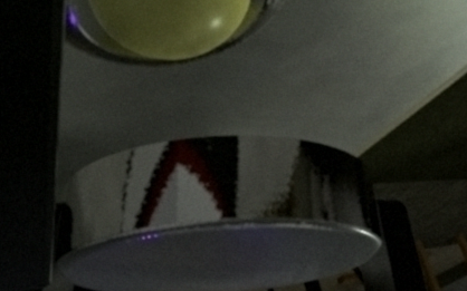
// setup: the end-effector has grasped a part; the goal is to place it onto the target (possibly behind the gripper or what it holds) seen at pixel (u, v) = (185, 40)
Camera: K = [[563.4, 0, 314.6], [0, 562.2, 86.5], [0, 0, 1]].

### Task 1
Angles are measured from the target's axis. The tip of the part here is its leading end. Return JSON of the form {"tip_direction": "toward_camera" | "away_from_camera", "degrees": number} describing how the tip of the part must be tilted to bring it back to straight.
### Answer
{"tip_direction": "away_from_camera", "degrees": 2}
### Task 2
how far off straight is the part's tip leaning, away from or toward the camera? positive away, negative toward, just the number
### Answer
-2°
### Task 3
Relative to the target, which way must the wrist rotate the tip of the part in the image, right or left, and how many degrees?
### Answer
Left, 11 degrees
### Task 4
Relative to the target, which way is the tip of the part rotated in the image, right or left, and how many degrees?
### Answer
Right, 11 degrees
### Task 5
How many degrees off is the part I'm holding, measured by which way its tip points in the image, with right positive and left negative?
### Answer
11°
